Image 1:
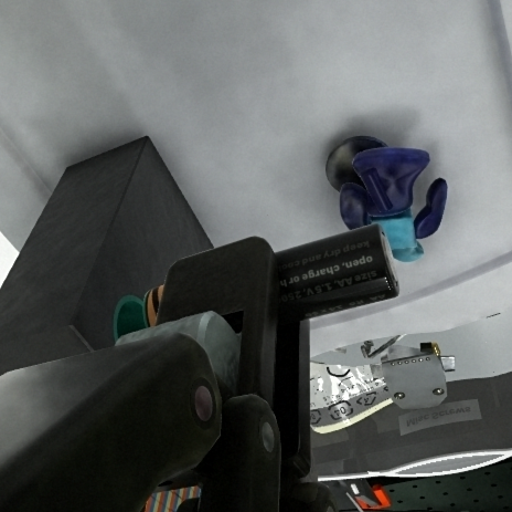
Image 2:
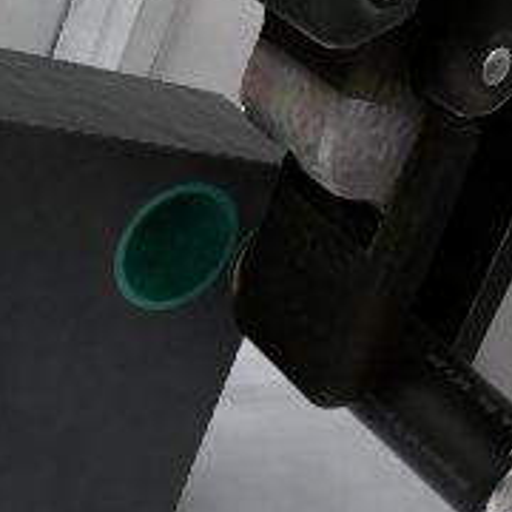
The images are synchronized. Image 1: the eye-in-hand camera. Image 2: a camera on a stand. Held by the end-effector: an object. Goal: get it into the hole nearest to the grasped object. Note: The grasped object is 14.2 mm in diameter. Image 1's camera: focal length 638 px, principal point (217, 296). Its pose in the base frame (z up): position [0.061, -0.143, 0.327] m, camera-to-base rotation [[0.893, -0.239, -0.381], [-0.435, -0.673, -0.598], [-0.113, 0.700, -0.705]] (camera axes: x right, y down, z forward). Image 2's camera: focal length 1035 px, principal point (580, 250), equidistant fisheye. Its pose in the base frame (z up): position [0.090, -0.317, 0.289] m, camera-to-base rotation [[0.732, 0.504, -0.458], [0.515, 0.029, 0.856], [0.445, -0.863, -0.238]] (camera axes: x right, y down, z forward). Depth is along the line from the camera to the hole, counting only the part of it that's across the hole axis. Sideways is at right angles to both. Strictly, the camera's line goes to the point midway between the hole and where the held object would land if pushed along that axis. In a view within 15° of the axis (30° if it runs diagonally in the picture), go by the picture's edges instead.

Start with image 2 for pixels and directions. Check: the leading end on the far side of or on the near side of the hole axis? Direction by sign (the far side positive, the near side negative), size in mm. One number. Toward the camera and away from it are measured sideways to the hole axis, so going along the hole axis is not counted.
4.0

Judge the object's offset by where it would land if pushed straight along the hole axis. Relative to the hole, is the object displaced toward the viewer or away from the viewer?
Away from the viewer

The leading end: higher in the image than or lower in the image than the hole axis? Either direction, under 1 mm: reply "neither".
Higher

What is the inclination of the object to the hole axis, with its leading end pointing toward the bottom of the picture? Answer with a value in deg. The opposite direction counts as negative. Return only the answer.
-1

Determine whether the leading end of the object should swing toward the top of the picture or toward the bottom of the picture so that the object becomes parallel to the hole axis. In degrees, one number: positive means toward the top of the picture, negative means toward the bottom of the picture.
-1
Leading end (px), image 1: (153, 322)
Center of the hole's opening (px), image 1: (138, 338)
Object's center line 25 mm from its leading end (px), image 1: (261, 293)
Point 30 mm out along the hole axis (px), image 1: (258, 307)
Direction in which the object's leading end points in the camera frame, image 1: [-0.90, 0.25, 0.37]
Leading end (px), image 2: (264, 254)
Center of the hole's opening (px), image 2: (177, 247)
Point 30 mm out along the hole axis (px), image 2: (302, 371)
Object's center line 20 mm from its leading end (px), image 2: (351, 336)
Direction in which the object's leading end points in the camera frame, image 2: [-0.72, -0.52, 0.46]
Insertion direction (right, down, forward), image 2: [-0.73, -0.50, 0.46]
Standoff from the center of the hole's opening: 9.2 mm
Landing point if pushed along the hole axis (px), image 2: (228, 221)
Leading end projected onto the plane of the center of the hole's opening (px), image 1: (117, 332)

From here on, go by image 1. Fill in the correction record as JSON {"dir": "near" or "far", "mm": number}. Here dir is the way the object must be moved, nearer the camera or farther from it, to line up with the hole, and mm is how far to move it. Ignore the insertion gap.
{"dir": "far", "mm": 8.3}
